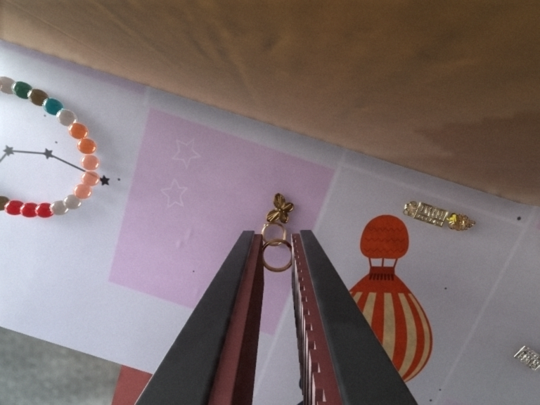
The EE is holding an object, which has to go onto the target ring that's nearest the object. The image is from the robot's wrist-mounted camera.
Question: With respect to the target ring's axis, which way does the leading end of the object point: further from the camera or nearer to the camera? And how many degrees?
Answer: Hard to tell from this view: probably between 24° nearer and 10° further. A closer look or another angle would help.
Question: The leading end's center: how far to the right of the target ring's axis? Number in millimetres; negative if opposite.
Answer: 3
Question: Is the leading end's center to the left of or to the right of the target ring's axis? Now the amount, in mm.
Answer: Right, 3 mm
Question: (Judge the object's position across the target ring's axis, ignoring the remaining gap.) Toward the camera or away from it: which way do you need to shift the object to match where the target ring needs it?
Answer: Away
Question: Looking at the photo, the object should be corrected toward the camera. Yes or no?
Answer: No
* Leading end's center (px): [278, 253]
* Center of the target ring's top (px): [273, 234]
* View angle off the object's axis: 20°
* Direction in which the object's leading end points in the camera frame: [0.03, -0.15, 0.99]
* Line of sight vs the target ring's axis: 16°
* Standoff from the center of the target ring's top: 33 mm
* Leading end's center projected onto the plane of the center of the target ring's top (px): [278, 230]
